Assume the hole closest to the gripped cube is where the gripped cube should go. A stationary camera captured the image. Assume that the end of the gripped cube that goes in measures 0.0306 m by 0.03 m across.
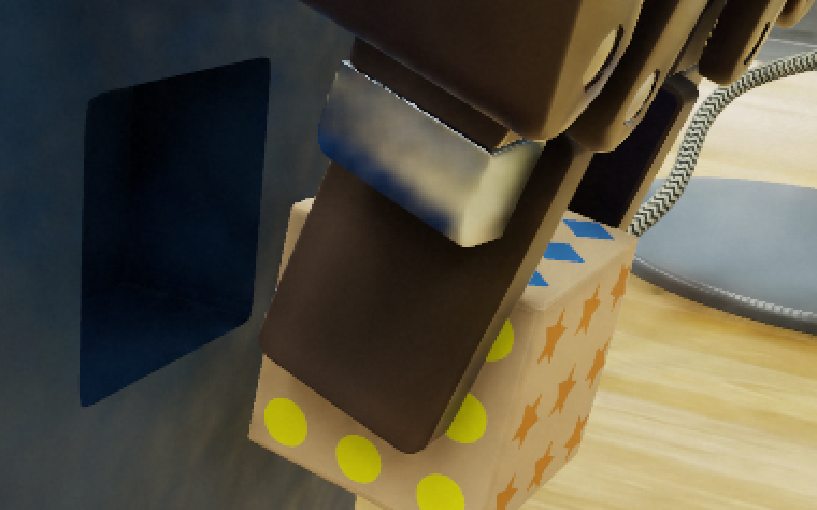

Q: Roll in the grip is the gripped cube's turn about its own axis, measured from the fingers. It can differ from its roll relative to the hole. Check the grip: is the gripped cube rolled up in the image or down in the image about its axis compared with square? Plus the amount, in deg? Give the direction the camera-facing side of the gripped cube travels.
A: 0°
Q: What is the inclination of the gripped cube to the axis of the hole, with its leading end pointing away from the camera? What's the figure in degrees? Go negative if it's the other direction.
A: +1
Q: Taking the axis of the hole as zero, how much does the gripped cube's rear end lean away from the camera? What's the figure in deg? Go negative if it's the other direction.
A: -1
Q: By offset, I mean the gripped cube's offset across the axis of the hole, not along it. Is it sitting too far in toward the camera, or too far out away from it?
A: Too far out away from it
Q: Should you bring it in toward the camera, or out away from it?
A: In toward the camera
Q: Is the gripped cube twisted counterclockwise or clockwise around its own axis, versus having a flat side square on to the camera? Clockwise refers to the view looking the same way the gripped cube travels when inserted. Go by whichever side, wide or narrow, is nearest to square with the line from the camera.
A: Counterclockwise
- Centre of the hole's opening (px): [180, 222]
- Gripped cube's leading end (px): [333, 287]
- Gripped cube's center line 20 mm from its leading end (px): [479, 353]
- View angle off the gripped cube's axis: 65°
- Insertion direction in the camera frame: [-0.91, -0.24, 0.35]
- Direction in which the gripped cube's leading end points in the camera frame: [-0.85, -0.37, 0.36]
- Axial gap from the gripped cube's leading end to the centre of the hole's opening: 8.9 mm
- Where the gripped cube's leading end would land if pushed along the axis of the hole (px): [268, 269]
